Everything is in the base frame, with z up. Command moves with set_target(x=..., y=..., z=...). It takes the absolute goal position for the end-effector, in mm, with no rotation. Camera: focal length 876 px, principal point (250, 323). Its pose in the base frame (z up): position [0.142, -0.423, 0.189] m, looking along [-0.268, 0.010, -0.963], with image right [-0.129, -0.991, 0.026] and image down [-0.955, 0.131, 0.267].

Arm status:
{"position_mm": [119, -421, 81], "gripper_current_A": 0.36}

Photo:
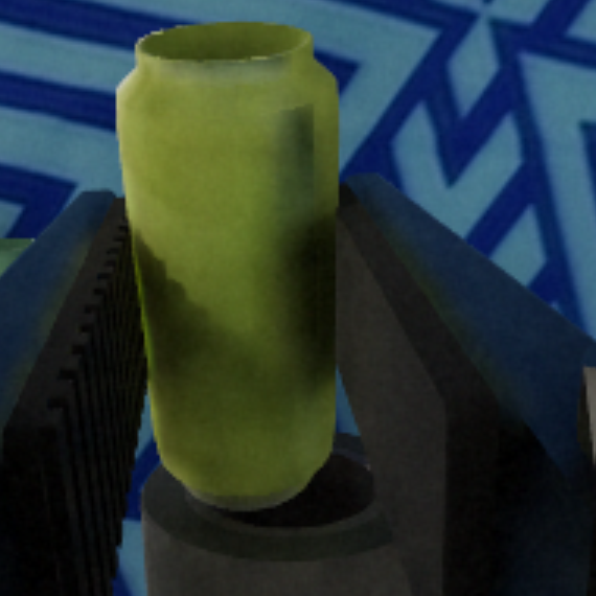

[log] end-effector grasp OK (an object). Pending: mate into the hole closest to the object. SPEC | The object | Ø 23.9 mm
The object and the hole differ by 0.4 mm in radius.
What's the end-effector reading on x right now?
119 mm
